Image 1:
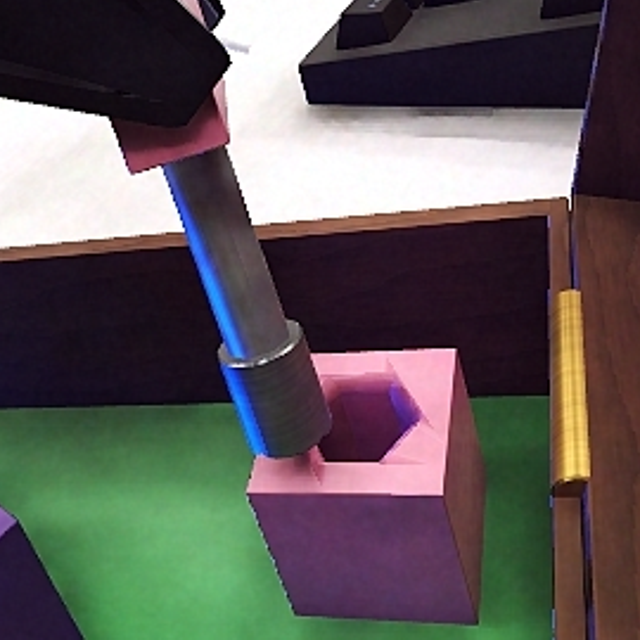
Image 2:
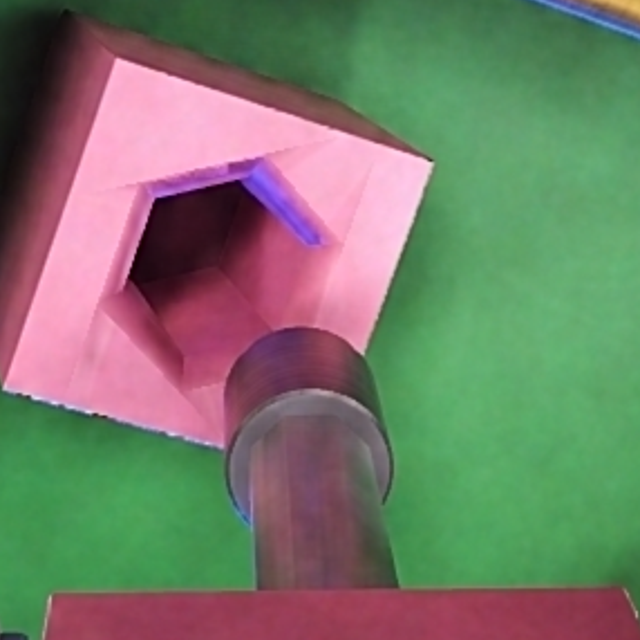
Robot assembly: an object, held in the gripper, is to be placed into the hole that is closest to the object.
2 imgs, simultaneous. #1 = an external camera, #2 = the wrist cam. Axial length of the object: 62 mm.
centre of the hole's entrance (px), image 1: [354, 416]
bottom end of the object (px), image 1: [291, 432]
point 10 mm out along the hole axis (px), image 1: [337, 362]
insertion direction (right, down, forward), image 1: [0.28, 0.85, 0.45]
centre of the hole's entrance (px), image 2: [222, 274]
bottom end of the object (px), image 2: [300, 398]
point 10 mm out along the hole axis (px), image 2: [254, 312]
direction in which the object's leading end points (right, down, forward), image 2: [-0.04, -0.26, 0.97]
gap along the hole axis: 4.9 mm
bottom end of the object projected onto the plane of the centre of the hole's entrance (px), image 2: [283, 378]
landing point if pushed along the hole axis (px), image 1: [300, 459]

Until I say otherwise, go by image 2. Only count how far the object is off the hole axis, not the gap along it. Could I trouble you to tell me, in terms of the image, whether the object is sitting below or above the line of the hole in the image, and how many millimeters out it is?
Below, 8.5 mm

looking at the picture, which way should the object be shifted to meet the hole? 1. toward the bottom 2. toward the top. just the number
2

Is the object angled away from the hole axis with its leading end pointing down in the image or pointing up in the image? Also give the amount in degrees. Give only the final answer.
1° up

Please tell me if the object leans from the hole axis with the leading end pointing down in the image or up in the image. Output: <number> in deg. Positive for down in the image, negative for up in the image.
-1

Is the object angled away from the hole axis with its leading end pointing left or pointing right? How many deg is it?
12° right

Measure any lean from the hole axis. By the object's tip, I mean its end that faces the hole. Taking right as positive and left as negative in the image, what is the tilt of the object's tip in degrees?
12°
